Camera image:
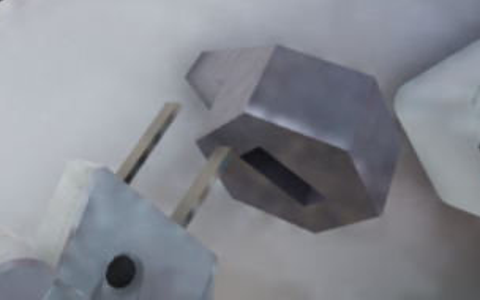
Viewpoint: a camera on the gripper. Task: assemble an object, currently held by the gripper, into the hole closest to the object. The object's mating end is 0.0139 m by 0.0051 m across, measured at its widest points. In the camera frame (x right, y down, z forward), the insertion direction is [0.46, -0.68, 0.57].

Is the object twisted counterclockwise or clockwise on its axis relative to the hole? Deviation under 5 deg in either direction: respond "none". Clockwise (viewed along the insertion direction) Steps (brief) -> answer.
Across its leading end, its midline runs from (172, 101) to (229, 150)
Matched to the hole, that would run from (169, 101) to (232, 150)
So it's rolled about 10° clockwise
Answer: clockwise
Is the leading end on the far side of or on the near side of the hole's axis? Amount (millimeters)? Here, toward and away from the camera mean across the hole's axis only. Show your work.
Leading end at (201, 126), hole at (282, 177)
Gap along the axis ≈ 1.5 mm
Pushed straight in, it lands at (204, 119)
Its miss has a component of 17.5 px to the near side
Scale that way ≈ 3.02 px/mm
Offset = 17.5 / 3.02 = 5.8 mm
Answer: near side, 5.8 mm
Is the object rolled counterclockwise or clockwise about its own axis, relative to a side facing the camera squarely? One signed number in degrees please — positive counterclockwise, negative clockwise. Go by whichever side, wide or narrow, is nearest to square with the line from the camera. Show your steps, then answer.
Across its leading end, its midline runs from (172, 101) to (229, 150)
Square to the camera, that would run from (167, 103) to (235, 149)
So it's rolled about 24° clockwise
Answer: -24
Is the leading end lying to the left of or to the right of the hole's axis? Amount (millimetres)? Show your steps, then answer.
Leading end at (201, 126), hole at (282, 177)
Gap along the axis ≈ 1.5 mm
Pushed straight in, it lands at (204, 119)
Its miss has a component of 95.2 px left
Scale that way ≈ 5.86 px/mm
Offset = 95.2 / 5.86 = 16.2 mm
Answer: left, 16.2 mm
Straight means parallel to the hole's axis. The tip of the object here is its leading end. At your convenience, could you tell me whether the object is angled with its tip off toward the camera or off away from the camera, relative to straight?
Toward
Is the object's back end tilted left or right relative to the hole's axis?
left
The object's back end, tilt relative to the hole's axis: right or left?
left
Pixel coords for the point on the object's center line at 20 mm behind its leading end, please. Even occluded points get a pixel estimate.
(134, 224)
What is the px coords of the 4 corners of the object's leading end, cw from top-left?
(165, 101), (178, 101), (236, 151), (221, 149)
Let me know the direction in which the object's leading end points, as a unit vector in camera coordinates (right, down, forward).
[0.57, -0.76, 0.30]
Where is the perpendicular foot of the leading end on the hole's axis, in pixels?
(279, 184)
